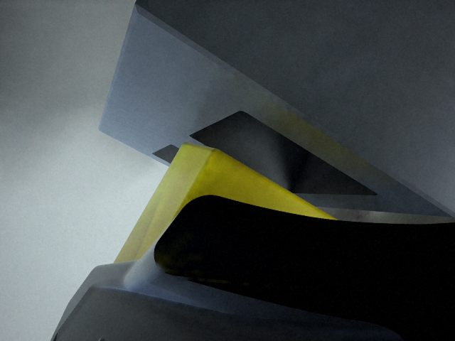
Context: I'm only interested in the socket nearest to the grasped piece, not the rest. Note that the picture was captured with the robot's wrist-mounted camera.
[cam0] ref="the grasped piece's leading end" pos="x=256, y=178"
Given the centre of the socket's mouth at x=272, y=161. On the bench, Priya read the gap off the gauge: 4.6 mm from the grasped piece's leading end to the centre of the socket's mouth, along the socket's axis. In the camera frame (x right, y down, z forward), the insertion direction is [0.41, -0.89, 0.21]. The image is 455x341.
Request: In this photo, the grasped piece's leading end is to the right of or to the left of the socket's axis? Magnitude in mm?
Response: left, 2 mm
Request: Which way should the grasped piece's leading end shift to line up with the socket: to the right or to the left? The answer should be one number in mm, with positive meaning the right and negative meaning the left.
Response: +2
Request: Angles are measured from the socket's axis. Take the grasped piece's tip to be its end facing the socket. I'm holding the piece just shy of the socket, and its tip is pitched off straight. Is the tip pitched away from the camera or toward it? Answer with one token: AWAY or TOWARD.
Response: TOWARD
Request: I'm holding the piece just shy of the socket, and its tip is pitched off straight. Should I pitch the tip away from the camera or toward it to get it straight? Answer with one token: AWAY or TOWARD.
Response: AWAY
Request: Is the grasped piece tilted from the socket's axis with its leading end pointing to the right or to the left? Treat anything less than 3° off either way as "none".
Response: right
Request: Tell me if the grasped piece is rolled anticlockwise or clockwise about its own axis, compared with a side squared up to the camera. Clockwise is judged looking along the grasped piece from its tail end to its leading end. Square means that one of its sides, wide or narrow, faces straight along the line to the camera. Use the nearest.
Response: clockwise
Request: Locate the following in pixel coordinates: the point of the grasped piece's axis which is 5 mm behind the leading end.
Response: x=244, y=199
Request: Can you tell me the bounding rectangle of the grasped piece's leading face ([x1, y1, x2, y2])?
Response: [183, 140, 351, 227]
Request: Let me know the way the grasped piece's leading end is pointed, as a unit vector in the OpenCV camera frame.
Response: [0.49, -0.87, 0.04]
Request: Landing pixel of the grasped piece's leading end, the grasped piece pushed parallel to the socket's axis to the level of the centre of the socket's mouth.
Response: x=265, y=158
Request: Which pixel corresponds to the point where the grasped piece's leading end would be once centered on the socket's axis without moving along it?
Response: x=263, y=181
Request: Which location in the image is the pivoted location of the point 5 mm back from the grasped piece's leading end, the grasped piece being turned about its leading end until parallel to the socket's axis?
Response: x=247, y=200
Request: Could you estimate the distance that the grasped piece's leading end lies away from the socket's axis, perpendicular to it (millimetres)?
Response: 2 mm
